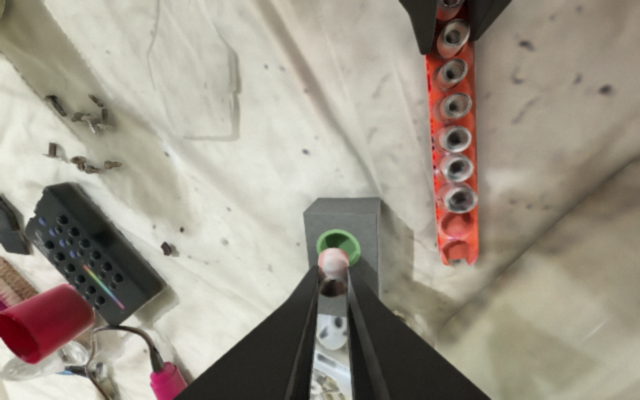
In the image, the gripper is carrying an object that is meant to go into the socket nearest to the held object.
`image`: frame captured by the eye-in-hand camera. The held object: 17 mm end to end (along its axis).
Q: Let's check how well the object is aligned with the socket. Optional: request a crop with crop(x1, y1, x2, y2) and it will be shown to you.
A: crop(290, 210, 390, 310)
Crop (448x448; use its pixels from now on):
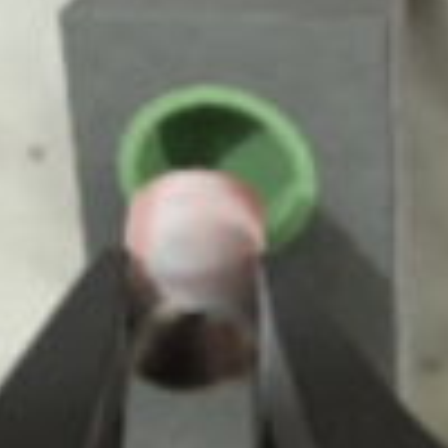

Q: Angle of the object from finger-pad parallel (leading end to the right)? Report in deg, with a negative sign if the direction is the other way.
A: 0

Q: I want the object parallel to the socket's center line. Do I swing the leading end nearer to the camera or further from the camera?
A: further

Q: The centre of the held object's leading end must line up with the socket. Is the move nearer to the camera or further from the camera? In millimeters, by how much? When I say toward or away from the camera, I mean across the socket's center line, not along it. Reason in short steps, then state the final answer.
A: Leading end at [195, 217], socket at [214, 175]
Gap along the axis ≈ 9.7 mm
Pushed straight in, it lands at [215, 174]
Its miss has a component of 1.7 px nearer to the camera
Scale that way ≈ 7.78 px/mm
Offset = 1.7 / 7.78 = 0.2 mm
Answer: 0.2 mm further

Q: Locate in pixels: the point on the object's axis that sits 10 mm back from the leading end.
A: [195, 293]

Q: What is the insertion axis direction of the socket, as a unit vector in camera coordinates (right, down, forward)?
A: [0.27, -0.29, 0.92]

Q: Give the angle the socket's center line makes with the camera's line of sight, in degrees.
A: 31

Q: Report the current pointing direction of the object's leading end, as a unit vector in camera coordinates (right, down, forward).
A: [0.05, -0.54, 0.84]
